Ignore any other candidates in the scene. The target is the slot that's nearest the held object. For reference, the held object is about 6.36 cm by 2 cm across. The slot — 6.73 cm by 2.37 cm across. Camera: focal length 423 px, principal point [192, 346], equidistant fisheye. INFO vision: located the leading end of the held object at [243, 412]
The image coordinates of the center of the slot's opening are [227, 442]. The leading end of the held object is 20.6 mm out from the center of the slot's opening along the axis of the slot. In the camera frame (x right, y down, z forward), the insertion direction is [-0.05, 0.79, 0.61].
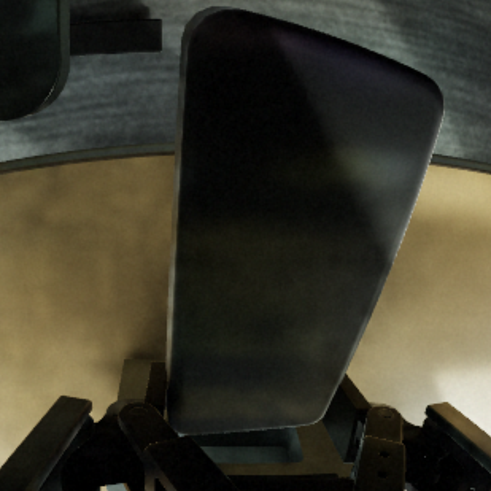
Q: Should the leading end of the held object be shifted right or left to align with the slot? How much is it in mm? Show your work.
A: Leading end at [243, 412], slot at [227, 442]
Gap along the axis ≈ 20.6 mm
Pushed straight in, it lands at [236, 444]
Its miss has a component of 9.5 px right
Scale that way ≈ 2.24 px/mm
Offset = 9.5 / 2.24 = 4.2 mm
Final answer: 4.2 mm left

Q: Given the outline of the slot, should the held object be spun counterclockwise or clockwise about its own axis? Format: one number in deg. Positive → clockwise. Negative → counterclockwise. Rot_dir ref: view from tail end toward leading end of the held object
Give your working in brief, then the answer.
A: Across its leading end, its midline runs from [176, 416] to [304, 408]
Matched to the slot, that would run from [176, 411] to [306, 412]
So it's rolled about 5° counterclockwise
Final answer: 5

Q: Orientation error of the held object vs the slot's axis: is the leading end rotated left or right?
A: Left

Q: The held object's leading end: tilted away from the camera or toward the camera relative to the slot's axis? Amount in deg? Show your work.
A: If it were straight, the held object would be seen about 45° from end-on
It's seen about 34° from end-on
Its tail end leans 45 - 34 = 11° toward the camera, so its leading end points away from the camera
Final answer: 11 degrees away
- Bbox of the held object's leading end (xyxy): [175, 390, 310, 437]
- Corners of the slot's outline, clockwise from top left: [153, 420], [295, 423], [304, 462], [150, 461]
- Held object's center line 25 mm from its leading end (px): [252, 375]
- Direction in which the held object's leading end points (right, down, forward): [-0.04, 0.67, 0.75]
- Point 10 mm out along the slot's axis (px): [230, 427]
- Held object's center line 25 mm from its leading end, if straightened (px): [251, 366]
